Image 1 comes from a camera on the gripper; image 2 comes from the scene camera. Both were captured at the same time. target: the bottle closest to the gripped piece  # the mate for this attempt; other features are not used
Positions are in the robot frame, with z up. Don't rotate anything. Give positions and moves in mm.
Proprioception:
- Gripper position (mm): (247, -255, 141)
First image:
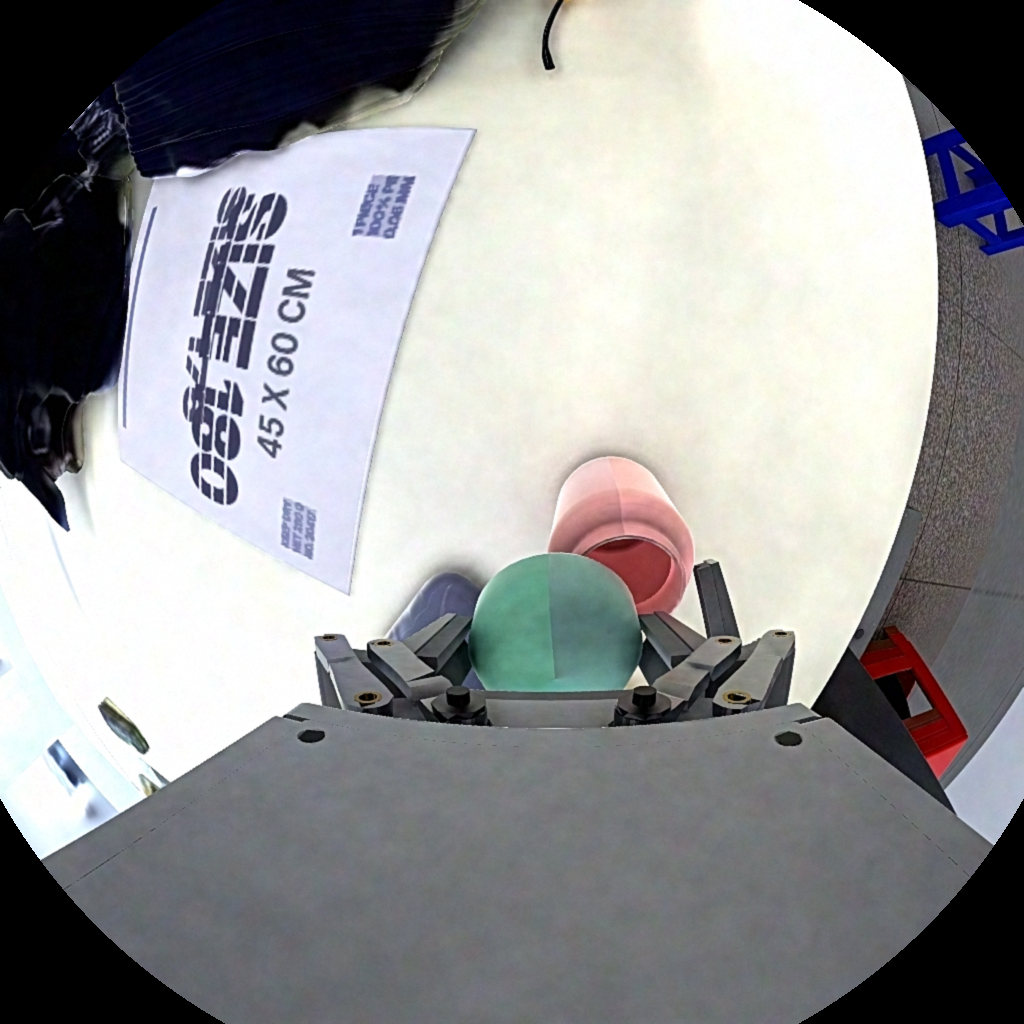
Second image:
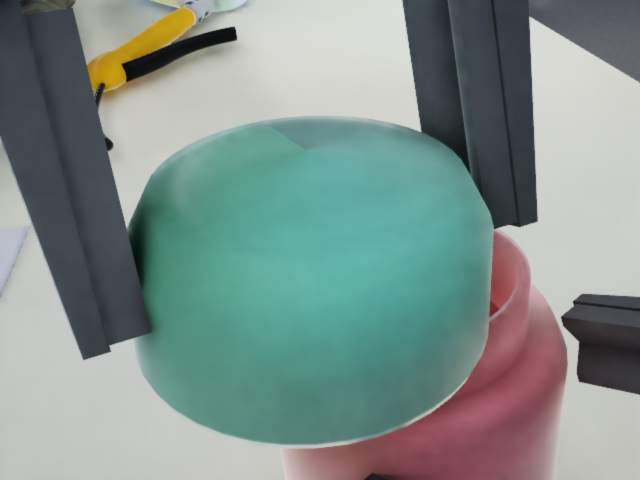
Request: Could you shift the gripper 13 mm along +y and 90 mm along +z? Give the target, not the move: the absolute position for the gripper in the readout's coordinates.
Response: (247, -242, 231)
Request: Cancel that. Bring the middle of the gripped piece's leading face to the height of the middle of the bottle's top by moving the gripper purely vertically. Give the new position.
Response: (247, -255, 133)
